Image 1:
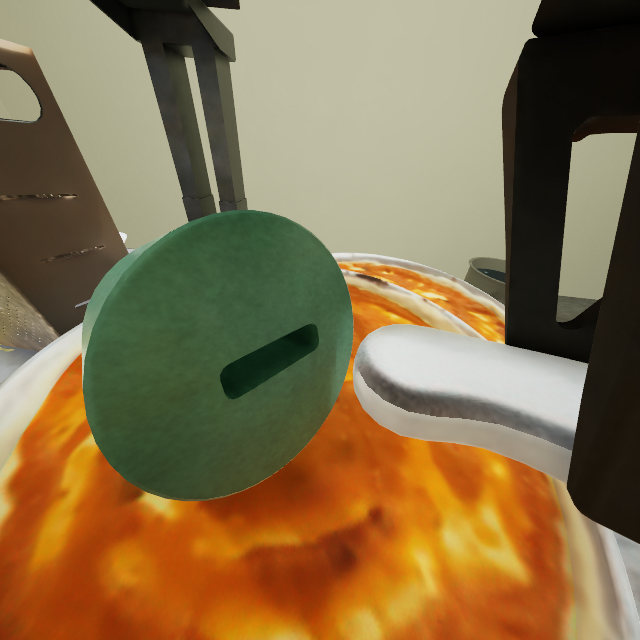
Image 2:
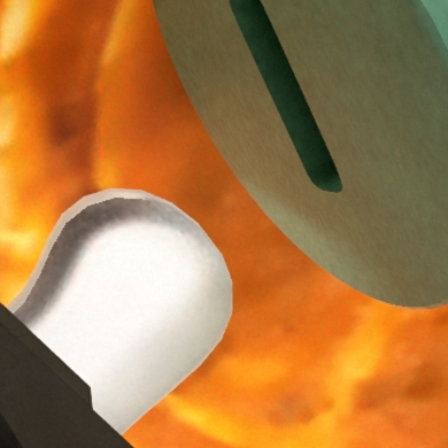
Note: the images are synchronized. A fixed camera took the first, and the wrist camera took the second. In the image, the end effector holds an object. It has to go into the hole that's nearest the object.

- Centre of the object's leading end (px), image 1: (360, 350)
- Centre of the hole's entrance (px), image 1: (278, 355)
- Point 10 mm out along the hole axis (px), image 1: (297, 363)
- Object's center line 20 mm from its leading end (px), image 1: (427, 372)
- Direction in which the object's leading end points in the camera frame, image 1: [-0.86, -0.25, 0.45]
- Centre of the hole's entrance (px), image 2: (286, 94)
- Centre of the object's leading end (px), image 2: (205, 232)
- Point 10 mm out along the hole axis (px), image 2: (241, 124)
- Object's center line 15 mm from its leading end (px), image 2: (143, 283)
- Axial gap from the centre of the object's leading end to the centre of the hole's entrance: 25.9 mm
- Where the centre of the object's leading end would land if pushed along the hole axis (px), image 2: (321, 158)
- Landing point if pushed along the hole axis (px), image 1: (304, 335)
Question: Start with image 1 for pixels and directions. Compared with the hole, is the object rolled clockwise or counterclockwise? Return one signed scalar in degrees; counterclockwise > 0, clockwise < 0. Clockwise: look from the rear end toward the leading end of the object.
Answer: 1
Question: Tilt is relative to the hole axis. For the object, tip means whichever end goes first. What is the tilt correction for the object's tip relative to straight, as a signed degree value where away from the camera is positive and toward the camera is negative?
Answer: +16°
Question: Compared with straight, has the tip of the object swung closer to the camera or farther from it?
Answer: closer
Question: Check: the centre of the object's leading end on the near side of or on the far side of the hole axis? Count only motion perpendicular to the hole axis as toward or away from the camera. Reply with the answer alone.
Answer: Far side
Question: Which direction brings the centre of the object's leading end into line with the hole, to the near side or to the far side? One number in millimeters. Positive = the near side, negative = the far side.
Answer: 9.0
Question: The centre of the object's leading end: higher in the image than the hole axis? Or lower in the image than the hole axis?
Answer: Higher
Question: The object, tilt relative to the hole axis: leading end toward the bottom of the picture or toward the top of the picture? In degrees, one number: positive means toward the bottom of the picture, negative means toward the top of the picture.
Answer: -2
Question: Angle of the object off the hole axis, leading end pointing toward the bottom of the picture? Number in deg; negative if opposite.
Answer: -2
